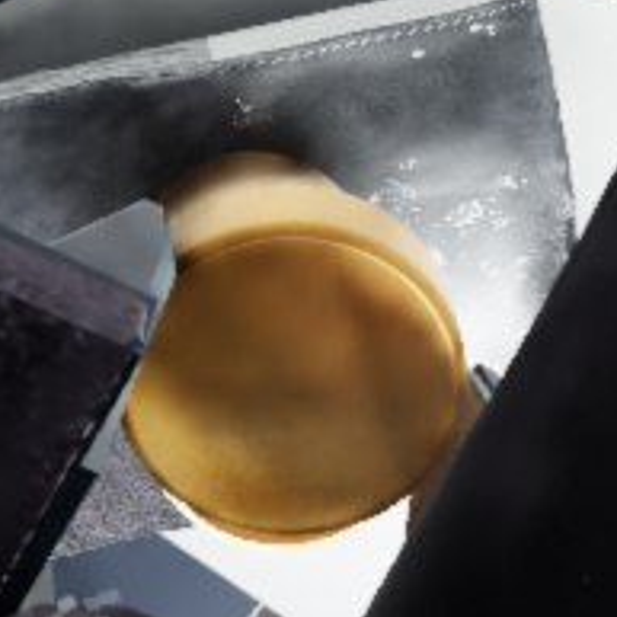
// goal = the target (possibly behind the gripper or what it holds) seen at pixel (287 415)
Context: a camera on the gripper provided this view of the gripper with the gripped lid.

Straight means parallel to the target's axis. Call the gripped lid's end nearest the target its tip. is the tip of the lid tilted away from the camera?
no
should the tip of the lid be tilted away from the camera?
yes
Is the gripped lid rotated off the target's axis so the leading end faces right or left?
right
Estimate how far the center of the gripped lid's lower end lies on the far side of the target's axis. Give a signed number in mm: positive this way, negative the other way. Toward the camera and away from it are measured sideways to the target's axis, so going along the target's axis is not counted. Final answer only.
-9.8
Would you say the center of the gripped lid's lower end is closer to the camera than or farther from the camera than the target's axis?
closer
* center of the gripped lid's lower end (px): (289, 339)
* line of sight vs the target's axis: 20.6°
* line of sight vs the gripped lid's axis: 26.9°
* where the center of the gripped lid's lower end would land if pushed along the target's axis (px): (284, 323)
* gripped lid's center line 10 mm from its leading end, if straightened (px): (297, 371)
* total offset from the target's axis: 10.0 mm
